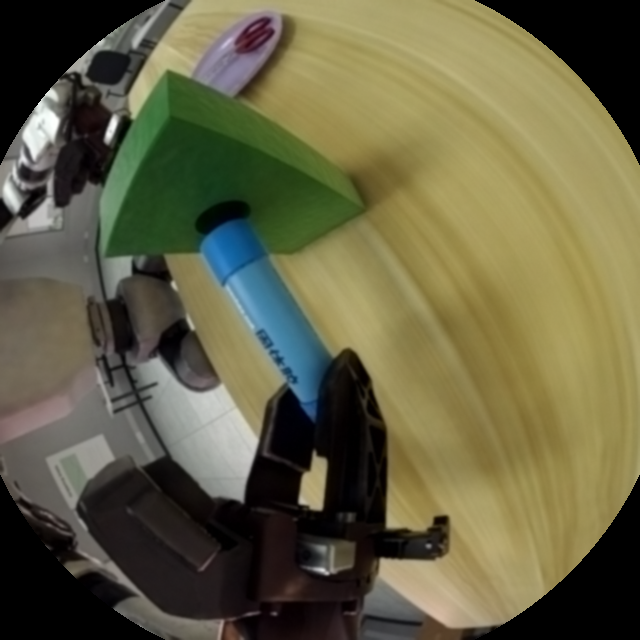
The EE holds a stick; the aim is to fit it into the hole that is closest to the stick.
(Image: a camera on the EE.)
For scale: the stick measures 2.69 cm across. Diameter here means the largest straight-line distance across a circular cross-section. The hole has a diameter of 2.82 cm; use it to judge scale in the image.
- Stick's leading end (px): (224, 236)
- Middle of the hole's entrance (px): (223, 218)
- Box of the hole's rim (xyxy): [194, 200, 251, 235]
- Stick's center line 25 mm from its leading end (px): (250, 279)
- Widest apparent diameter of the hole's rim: 59 px
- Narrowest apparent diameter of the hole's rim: 29 px
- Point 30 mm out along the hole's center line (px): (241, 275)
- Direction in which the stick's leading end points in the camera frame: [-0.54, -0.84, -0.10]
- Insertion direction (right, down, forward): [-0.37, -0.93, 0.01]
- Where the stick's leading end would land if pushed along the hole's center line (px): (220, 223)
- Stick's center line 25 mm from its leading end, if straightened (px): (240, 283)

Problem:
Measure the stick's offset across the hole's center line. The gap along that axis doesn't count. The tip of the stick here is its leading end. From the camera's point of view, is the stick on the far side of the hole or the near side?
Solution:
The far side

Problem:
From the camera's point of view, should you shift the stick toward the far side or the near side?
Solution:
The near side

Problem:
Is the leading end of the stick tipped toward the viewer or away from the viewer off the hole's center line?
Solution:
Toward

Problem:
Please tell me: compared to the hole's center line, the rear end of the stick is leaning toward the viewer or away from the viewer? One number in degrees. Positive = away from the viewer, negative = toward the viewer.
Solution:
3

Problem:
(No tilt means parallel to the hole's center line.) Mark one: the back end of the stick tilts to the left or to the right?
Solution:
right

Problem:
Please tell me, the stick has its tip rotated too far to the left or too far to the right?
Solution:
Too far to the left.

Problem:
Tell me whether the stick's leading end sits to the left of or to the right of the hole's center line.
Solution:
Left

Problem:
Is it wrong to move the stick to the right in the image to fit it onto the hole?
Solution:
No
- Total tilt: 12°
